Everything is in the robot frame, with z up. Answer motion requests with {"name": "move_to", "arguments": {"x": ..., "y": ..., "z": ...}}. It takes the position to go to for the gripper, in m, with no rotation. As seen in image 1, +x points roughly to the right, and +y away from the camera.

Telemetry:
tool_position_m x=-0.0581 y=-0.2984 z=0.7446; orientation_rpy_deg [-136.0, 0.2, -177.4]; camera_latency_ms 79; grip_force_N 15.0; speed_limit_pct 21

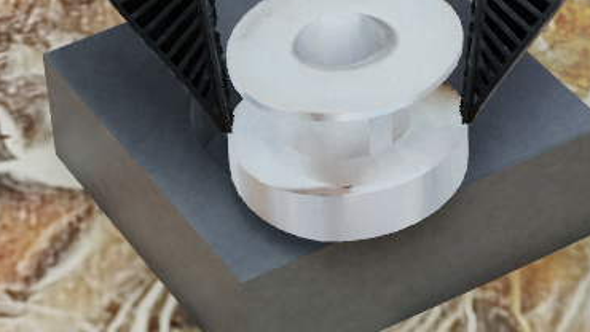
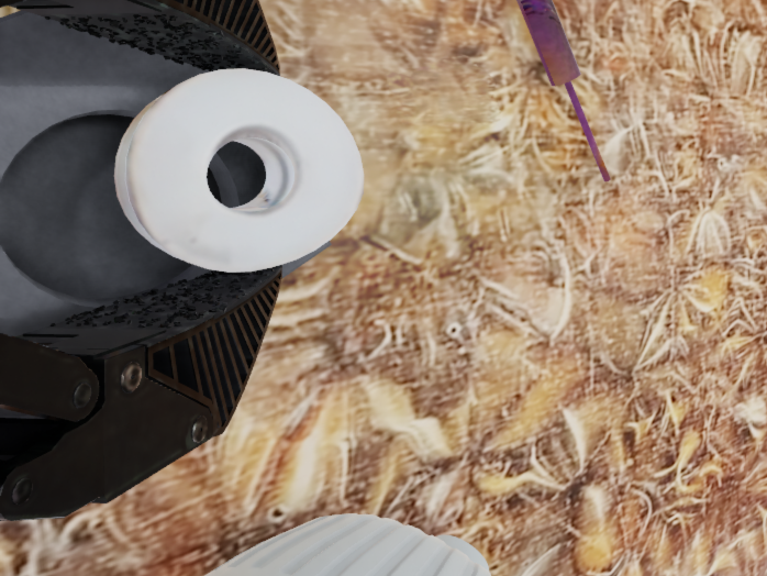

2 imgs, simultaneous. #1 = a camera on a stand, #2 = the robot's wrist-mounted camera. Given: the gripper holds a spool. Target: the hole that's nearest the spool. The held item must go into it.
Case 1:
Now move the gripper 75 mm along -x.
{"name": "move_to", "arguments": {"x": -0.1331, "y": -0.2984, "z": 0.7446}}
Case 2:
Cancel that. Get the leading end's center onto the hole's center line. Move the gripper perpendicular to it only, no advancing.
{"name": "move_to", "arguments": {"x": -0.0685, "y": -0.2752, "z": 0.7446}}
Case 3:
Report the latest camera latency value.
79 ms
